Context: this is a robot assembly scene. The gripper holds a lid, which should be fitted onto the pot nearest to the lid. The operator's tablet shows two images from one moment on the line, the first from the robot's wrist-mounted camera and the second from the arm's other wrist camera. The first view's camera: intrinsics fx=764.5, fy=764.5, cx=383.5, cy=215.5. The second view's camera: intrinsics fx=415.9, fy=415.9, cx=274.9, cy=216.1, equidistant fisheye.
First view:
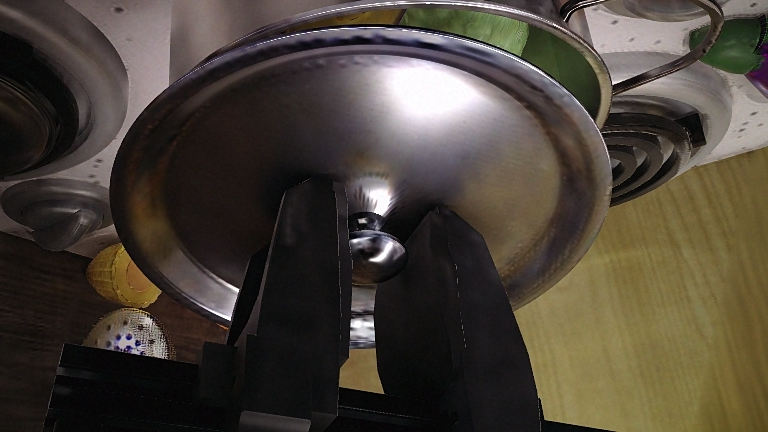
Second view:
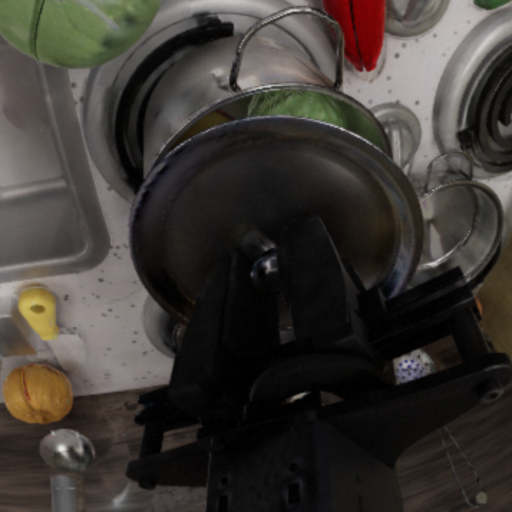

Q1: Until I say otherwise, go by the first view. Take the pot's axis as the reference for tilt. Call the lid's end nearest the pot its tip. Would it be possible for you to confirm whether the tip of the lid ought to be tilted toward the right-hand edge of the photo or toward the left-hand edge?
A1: It ought to be tilted toward the left-hand edge.
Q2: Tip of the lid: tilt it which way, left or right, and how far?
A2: 2° to the left
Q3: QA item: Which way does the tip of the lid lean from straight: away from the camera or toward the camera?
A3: The tip leans 17° away from the camera.
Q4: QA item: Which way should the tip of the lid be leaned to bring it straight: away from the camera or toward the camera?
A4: The tip should be leaned 17° toward the camera.
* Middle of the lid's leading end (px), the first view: (363, 206)
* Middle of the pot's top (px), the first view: (388, 143)
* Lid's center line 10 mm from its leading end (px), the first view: (365, 245)
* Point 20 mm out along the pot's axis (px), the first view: (397, 231)
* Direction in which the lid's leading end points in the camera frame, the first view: [-0.05, -0.77, 0.63]
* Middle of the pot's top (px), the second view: (275, 208)
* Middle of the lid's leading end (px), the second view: (276, 248)
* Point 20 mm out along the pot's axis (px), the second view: (292, 248)
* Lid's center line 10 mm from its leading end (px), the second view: (276, 268)
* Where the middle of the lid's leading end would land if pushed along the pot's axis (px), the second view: (265, 221)
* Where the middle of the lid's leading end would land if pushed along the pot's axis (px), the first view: (358, 145)
